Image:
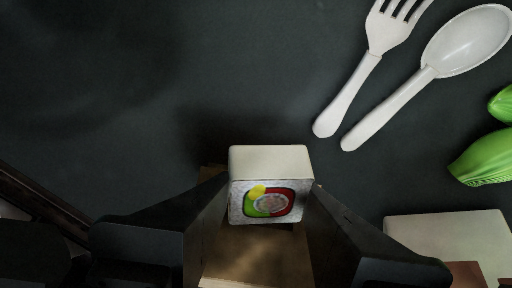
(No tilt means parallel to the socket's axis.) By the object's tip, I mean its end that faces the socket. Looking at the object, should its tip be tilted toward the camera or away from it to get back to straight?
away
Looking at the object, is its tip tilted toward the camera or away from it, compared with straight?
toward
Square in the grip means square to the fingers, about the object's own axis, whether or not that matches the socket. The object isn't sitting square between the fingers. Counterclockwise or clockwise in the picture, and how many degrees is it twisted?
Counterclockwise, 10°
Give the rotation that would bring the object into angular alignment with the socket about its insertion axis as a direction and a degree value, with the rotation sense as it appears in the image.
clockwise 11 deg
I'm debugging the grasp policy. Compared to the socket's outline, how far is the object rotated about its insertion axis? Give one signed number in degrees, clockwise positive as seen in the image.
-11°
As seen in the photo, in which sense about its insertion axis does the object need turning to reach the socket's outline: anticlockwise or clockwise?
clockwise
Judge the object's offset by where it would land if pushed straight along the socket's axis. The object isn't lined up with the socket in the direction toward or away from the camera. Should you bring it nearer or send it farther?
Farther
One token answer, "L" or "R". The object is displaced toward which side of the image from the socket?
L
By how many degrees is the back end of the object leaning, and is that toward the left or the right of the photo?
6°, toward the left.
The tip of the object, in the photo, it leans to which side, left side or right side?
right
